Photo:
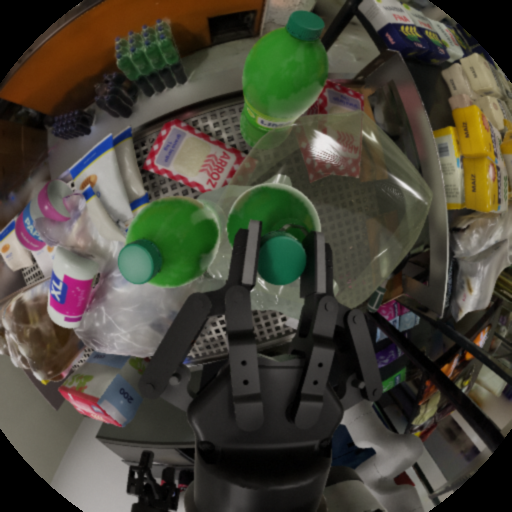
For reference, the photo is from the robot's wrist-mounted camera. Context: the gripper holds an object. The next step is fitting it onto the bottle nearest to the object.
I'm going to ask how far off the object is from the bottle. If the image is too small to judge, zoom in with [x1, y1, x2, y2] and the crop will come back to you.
[190, 160, 330, 300]
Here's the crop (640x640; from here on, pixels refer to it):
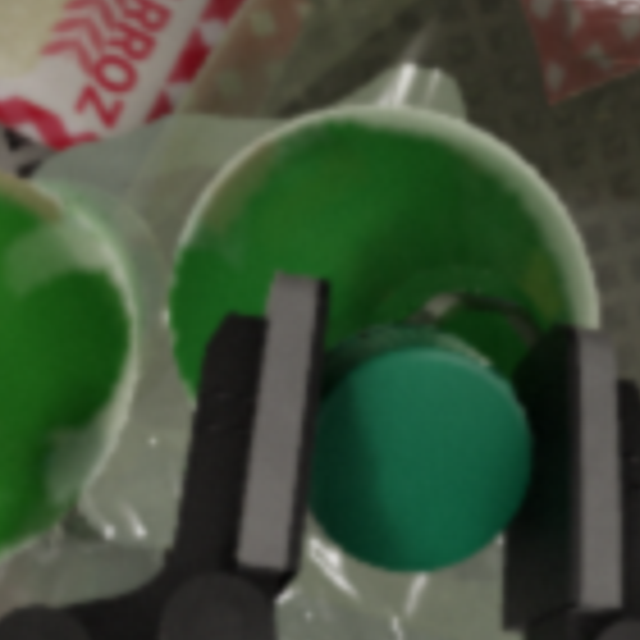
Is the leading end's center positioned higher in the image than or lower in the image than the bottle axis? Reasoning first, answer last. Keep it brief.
Leading end at (398, 432), bottle at (482, 383)
Gap along the axis ≈ 4.9 mm
Pushed straight on, it lands at (392, 424)
Its miss has a component of 39.7 px down in the image
Scale that way ≈ 6.69 px/mm
Offset = 39.7 / 6.69 = 5.9 mm
So: Lower
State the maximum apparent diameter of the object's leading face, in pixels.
221 px
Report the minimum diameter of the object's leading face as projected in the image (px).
210 px
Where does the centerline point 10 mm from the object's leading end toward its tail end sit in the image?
(411, 451)
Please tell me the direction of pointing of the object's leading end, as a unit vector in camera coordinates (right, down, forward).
[-0.07, -0.26, 0.96]
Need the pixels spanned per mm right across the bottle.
6.5
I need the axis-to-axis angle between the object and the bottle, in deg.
2°
